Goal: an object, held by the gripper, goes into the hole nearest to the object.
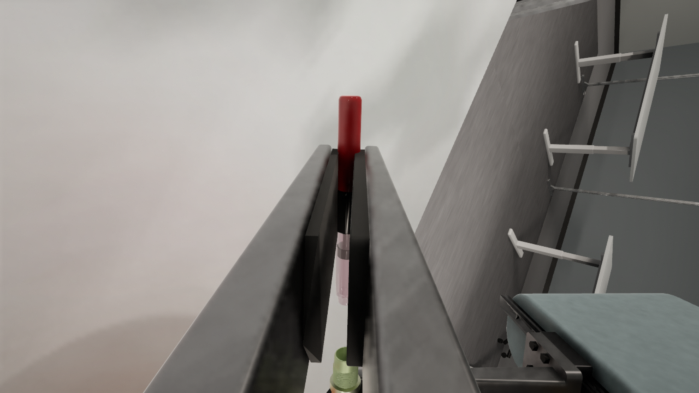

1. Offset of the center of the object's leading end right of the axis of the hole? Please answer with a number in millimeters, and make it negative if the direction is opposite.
-0.7
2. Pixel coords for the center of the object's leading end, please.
(345, 300)
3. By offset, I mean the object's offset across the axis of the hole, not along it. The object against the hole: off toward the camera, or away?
away
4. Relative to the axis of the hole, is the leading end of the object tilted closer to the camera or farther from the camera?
Farther
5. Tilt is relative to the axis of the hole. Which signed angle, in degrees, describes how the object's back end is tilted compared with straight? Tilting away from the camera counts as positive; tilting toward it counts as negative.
-13°
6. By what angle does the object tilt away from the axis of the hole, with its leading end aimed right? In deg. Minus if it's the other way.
0
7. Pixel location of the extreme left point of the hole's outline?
(335, 353)
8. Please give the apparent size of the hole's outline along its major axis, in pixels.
20 px
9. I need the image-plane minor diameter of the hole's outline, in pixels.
14 px
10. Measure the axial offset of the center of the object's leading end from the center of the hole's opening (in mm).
17.3 mm
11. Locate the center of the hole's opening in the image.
(346, 353)
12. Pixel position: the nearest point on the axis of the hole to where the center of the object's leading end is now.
(347, 309)
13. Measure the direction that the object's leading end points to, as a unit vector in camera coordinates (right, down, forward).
[-0.02, 0.93, 0.38]
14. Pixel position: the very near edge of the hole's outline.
(345, 361)
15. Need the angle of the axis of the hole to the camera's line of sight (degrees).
53°
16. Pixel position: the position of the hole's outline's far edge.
(346, 347)
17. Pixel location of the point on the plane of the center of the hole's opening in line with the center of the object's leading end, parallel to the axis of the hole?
(344, 343)
